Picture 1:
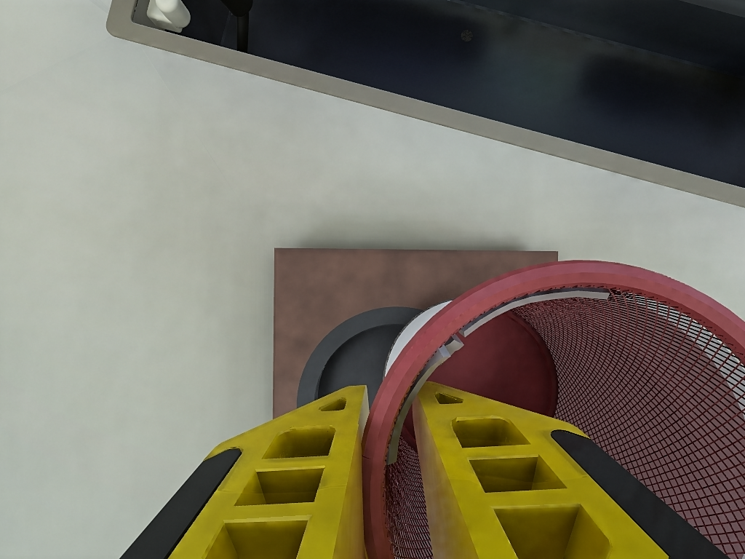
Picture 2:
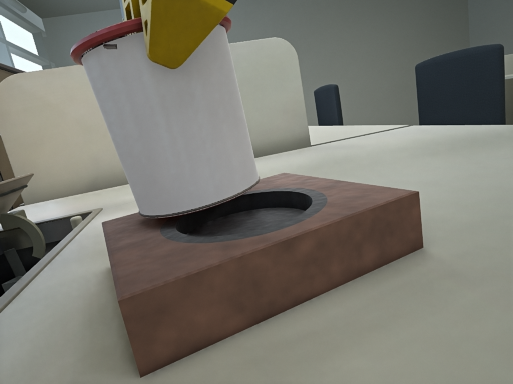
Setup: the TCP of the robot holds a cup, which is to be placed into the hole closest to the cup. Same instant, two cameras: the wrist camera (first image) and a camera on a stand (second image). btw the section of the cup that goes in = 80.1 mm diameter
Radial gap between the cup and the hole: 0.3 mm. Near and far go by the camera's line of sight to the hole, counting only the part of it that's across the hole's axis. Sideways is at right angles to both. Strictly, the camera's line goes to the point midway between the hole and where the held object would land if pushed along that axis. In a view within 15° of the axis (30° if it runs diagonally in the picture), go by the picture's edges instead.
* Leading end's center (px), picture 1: (470, 384)
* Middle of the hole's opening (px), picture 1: (396, 407)
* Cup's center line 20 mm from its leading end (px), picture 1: (482, 395)
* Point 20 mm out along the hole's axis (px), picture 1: (399, 424)
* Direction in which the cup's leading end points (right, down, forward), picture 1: [0.02, 0.06, 1.00]
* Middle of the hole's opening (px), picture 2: (243, 210)
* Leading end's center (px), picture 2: (201, 195)
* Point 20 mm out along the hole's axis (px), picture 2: (237, 177)
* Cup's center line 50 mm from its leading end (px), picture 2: (178, 120)
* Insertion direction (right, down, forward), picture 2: [0.18, 0.96, 0.22]
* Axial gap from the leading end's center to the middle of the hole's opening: 8.4 mm
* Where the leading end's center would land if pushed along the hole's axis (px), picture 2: (203, 207)
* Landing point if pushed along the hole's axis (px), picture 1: (465, 379)
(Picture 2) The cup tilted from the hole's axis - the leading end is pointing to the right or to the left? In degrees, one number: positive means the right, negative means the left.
4
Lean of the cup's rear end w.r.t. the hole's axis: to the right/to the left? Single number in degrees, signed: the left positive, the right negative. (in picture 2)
4
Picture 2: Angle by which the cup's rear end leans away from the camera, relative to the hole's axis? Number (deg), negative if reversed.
-1
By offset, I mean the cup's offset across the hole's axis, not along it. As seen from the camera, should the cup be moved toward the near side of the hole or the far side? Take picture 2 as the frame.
near
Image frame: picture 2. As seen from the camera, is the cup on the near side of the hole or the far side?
far
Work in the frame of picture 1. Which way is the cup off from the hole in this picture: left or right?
right
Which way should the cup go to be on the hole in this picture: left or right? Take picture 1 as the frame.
left
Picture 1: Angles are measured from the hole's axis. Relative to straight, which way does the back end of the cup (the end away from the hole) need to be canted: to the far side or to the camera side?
Far side
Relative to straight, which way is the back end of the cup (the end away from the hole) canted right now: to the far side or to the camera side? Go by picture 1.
Camera side
